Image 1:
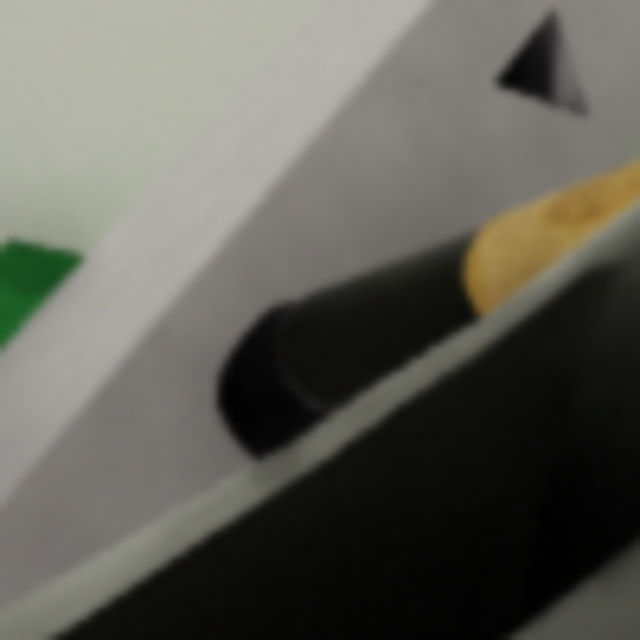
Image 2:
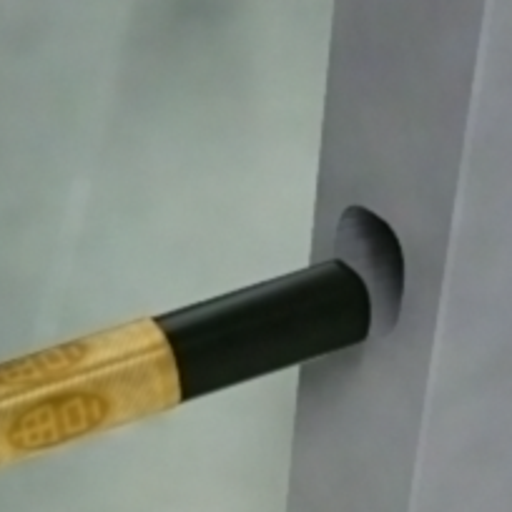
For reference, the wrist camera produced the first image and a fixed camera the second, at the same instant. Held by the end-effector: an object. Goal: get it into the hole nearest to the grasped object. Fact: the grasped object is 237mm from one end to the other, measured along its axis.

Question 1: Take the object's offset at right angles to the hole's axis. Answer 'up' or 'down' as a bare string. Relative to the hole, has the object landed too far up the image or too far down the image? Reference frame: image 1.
up
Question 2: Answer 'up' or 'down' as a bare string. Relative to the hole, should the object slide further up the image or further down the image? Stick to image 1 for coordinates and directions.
down
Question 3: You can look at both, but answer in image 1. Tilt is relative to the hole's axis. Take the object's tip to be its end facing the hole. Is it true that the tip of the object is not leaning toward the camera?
No
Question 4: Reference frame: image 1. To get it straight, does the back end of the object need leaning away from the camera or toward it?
Toward the camera
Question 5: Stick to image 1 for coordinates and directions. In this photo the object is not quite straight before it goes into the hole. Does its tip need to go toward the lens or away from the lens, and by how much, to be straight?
Away from the lens, 10°
